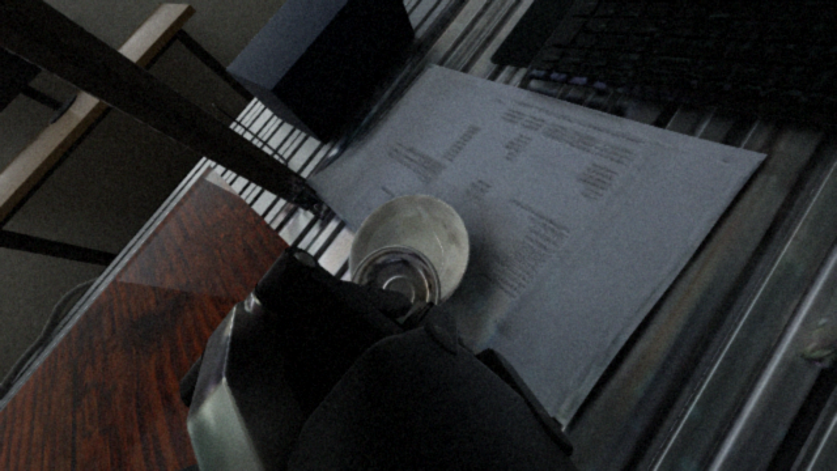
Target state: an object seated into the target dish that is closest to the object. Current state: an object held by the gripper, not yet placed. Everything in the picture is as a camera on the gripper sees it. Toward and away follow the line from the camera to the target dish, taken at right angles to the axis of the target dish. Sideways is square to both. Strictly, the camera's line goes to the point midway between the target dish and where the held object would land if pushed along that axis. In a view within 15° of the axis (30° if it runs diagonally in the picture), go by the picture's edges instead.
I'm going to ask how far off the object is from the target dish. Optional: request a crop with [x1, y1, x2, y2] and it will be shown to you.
[150, 1, 620, 471]
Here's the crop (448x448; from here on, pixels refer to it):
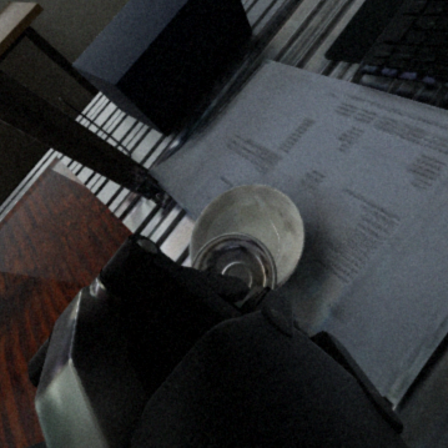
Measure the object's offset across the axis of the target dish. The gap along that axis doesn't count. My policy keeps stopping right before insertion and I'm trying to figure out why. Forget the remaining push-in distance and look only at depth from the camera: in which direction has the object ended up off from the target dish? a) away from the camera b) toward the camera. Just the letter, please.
b
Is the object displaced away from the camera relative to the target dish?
No
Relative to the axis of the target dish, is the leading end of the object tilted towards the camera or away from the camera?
Away
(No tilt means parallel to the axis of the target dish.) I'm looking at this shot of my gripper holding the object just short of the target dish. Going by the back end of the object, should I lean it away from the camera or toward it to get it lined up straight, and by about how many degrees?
Away from the camera, 6°
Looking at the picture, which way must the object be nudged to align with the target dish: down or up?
Up
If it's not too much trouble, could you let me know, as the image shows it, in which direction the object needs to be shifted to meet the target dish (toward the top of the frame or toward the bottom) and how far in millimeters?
Toward the top of the frame, 29.3 mm
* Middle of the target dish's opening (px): [241, 237]
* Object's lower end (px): [237, 280]
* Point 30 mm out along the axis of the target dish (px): [223, 224]
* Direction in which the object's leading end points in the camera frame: [0.29, 0.32, 0.90]
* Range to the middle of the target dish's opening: 19.5 cm
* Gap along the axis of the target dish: 4.2 mm
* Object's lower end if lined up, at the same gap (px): [239, 236]
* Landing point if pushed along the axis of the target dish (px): [240, 280]
